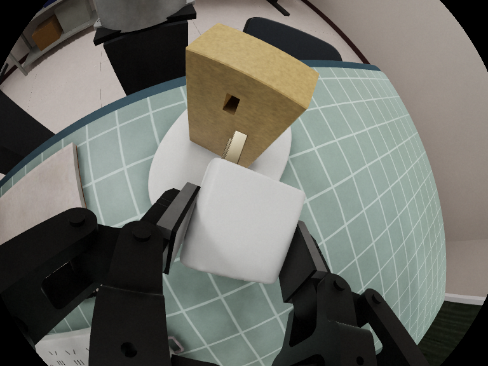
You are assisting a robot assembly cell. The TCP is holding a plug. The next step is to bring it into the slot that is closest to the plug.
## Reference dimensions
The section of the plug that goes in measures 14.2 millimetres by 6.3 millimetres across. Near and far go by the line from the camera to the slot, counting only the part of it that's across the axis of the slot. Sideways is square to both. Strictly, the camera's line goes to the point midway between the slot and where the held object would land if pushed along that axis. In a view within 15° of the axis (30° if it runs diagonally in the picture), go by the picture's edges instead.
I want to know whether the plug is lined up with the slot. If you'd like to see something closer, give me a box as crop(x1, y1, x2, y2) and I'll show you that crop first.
crop(140, 60, 320, 240)
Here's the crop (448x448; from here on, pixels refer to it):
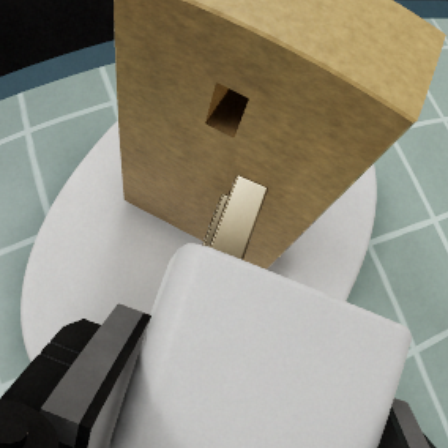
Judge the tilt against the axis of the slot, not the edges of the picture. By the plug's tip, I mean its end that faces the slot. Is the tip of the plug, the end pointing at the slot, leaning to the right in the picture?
No
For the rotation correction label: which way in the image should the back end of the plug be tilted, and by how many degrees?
Left, 8.6°
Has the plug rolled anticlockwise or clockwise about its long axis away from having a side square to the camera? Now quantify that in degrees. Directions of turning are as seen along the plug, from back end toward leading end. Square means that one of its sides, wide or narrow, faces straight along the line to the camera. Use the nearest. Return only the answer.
clockwise, 8.0 degrees
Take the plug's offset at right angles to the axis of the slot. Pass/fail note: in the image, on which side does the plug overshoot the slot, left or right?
Right
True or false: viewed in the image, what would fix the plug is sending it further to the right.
False
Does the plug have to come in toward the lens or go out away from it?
in
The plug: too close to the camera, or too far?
Too far
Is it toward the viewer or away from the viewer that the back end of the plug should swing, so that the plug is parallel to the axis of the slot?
toward
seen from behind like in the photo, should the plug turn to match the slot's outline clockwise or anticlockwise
anticlockwise
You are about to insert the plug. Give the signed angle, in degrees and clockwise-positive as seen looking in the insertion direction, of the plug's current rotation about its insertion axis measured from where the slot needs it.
+5.6°
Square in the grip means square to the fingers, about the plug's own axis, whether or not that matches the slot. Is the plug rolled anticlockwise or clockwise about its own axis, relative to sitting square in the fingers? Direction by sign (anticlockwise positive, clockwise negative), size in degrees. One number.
-7.0
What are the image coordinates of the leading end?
(243, 190)
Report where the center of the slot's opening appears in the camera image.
(225, 111)
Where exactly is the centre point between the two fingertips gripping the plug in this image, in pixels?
(250, 407)
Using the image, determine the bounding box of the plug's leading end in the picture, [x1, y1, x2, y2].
[220, 173, 269, 205]
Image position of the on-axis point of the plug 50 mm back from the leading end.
(155, 443)
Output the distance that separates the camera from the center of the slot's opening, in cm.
9.4 cm
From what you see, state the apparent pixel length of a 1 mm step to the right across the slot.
4.9
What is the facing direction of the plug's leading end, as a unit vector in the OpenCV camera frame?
[0.32, -0.94, 0.12]
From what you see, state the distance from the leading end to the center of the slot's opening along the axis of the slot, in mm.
13.1 mm
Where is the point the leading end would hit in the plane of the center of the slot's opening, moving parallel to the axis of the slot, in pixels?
(271, 141)
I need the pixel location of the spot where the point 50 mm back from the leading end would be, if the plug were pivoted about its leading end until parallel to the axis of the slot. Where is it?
(116, 434)
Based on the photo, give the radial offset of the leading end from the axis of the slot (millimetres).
11.1 mm
